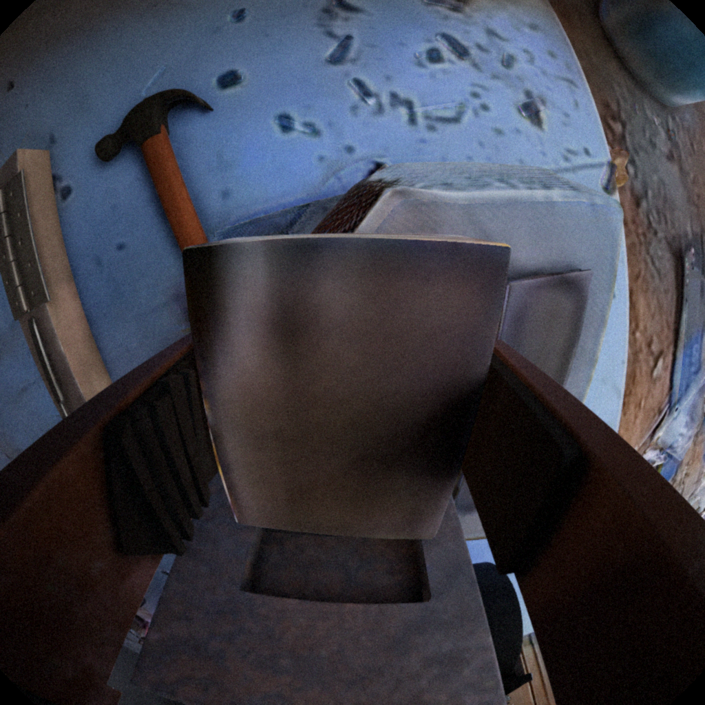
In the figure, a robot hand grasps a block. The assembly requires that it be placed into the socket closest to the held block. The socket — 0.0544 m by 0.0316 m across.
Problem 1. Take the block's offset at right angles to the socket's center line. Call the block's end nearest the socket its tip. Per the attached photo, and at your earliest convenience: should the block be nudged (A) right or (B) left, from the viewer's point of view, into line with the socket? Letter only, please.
B
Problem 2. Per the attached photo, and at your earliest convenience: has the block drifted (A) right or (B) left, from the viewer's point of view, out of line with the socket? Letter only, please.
A
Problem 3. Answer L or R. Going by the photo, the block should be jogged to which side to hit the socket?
L
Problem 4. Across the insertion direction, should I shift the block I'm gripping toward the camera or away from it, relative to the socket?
I should shift it toward the camera.
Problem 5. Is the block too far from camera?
Yes
